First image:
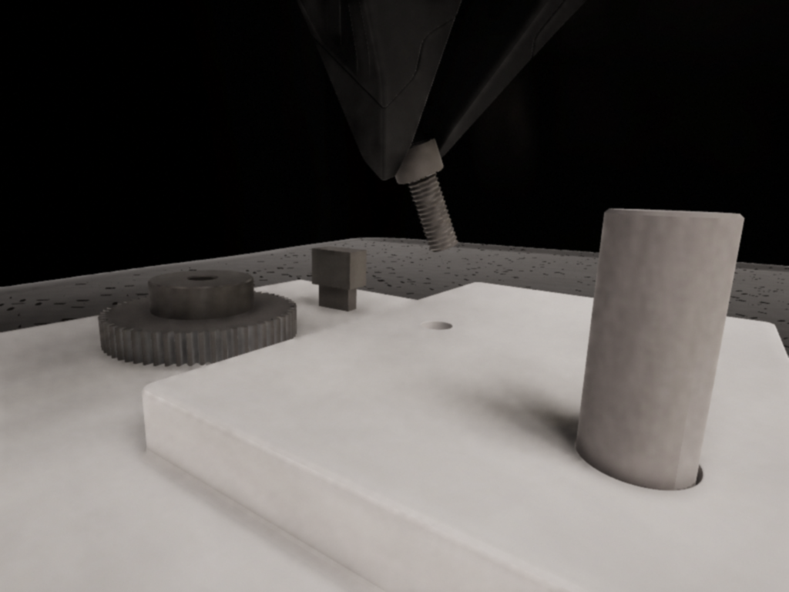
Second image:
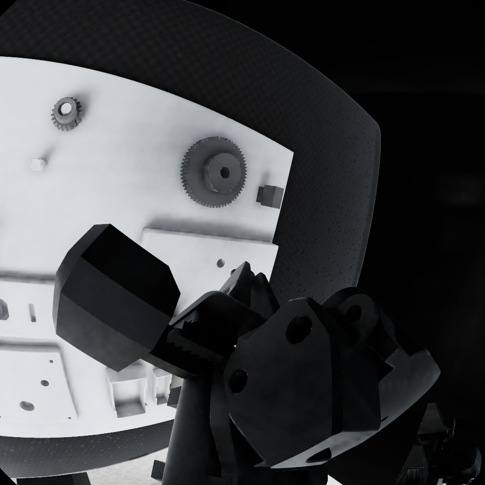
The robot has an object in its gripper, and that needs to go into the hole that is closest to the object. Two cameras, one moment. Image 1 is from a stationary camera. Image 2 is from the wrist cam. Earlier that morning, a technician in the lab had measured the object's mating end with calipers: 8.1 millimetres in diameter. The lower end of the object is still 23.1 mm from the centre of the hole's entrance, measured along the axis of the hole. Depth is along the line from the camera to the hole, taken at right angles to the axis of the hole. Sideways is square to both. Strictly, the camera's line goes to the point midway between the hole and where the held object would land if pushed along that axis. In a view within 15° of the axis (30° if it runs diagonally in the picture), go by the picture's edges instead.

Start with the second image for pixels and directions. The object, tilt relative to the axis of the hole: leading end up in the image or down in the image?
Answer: Down

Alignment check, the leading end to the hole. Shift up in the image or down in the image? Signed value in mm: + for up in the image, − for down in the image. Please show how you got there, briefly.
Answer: Leading end at (234, 273), hole at (221, 263)
Gap along the axis ≈ 23.1 mm
Pushed straight in, it lands at (220, 264)
Its miss has a component of 1.7 px down in the image
Scale that way ≈ 1.07 px/mm
Offset = 1.7 / 1.07 = 1.6 mm
Final answer: 1.6

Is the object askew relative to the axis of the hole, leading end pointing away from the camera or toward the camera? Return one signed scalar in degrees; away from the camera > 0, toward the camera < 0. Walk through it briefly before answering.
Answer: If it were straight, the object would be seen about 44° from end-on
It's seen about 22° from end-on
Its tail end leans 44 - 22 = 22° toward the camera, so its leading end points away from the camera
Final answer: 22
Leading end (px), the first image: (443, 246)
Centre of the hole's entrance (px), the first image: (436, 324)
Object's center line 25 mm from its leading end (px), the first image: (414, 158)
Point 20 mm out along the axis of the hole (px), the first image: (440, 256)
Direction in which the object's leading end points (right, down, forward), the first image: [0.34, 0.88, 0.33]
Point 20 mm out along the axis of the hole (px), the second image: (233, 270)
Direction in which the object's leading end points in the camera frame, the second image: [-0.38, 0.00, 0.92]
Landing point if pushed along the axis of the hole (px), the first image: (439, 326)

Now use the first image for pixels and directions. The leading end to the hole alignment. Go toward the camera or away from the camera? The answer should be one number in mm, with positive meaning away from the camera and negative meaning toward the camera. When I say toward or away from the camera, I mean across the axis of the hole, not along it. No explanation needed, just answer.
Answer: 1.3

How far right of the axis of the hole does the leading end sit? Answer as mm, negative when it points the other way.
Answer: 0.9

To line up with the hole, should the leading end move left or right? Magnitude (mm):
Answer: Left, 0.9 mm
